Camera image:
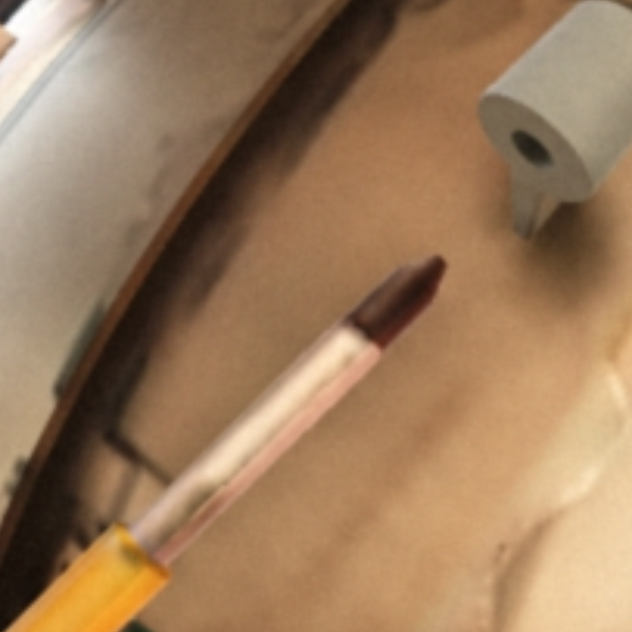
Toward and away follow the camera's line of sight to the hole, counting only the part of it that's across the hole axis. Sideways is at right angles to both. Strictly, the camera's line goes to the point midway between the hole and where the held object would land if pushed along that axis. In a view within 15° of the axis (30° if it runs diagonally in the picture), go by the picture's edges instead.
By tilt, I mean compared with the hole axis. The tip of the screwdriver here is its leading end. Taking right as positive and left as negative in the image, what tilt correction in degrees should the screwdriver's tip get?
-4.3°
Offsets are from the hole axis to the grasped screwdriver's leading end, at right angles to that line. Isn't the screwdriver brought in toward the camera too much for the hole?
No
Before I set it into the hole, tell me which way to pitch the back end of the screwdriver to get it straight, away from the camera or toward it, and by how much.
Away from the camera by 9.3°
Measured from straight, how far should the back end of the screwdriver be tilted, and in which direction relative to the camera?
9.3°, away from the camera
